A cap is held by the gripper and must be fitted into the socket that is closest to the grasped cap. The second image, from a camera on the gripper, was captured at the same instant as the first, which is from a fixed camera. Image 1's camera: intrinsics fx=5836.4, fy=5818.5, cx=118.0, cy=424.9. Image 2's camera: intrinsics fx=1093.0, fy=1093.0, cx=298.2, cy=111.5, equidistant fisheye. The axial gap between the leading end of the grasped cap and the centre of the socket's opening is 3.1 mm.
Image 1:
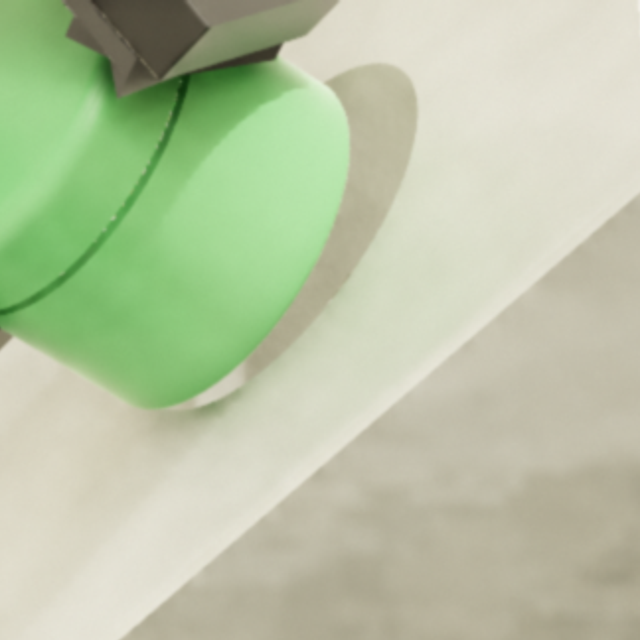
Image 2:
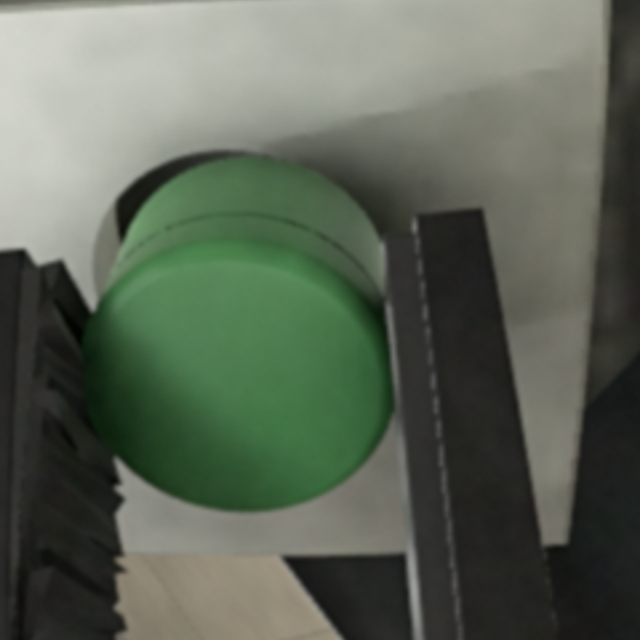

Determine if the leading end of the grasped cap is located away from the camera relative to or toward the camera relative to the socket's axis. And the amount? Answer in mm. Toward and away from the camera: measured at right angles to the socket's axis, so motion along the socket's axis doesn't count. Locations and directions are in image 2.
2 mm toward
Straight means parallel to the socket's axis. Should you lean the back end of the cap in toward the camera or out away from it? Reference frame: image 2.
away
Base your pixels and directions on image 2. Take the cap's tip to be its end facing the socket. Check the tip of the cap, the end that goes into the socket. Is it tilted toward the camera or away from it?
Away from it
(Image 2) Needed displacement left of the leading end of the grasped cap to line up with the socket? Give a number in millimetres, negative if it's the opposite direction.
+2
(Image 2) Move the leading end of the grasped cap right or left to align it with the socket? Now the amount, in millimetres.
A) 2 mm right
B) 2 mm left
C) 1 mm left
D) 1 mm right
B
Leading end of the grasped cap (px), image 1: (227, 245)
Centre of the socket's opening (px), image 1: (276, 235)
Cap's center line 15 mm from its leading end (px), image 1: (92, 161)
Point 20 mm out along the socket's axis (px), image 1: (99, 105)
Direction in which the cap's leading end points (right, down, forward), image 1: [0.76, 0.46, 0.46]
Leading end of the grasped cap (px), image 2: (253, 282)
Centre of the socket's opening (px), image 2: (233, 280)
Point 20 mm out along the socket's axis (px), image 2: (216, 377)
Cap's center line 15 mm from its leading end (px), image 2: (243, 342)
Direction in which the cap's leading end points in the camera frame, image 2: [0.03, -0.28, 0.96]
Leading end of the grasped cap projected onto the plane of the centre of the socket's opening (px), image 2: (255, 269)
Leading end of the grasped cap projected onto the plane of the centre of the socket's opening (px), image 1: (254, 265)
